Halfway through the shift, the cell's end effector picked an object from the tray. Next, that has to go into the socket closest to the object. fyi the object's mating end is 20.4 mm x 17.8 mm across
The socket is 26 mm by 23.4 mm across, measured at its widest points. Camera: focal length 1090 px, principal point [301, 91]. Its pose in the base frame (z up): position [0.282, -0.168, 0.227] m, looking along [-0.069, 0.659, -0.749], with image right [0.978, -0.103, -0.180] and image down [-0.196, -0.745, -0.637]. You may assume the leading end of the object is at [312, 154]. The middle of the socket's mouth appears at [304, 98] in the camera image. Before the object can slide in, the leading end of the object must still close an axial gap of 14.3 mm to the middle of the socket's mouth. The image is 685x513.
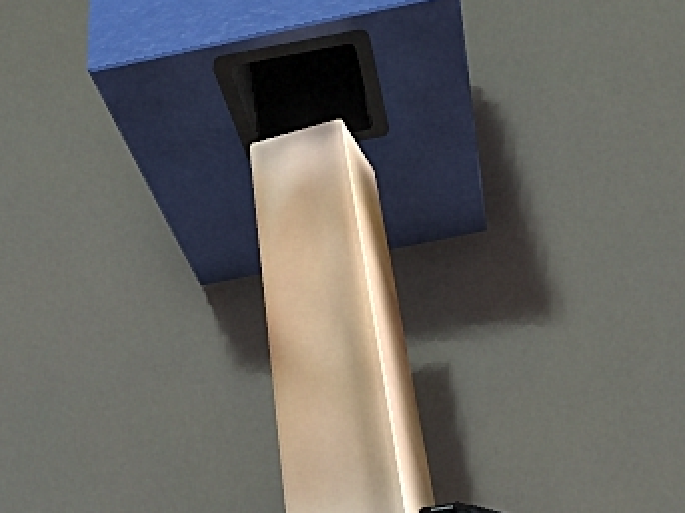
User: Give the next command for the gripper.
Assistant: Swing the object's rear end 5 degrees toward the camera, pivoting on its leading end. Roll it 10 degrees clockwise, as seen from its rear end. Then slide it straight in.
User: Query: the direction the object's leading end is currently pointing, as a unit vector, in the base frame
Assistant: [0.01, 1.00, 0.09]
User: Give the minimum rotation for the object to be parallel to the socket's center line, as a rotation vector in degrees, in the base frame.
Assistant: [-5, 0, 0]
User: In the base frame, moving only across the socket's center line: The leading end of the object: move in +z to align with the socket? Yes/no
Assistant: No
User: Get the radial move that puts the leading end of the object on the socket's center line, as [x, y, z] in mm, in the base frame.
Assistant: [-0.1, 0.0, -0.9]
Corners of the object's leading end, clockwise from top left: [246, 142], [340, 113], [374, 166], [287, 192]
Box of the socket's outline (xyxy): [228, 40, 374, 151]
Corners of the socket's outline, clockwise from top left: [228, 66], [354, 40], [374, 128], [259, 151]
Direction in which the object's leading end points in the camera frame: [-0.11, -0.80, 0.59]
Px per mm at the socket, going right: 5.3
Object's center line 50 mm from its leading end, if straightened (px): [348, 415]
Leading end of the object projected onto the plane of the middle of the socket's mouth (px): [304, 95]
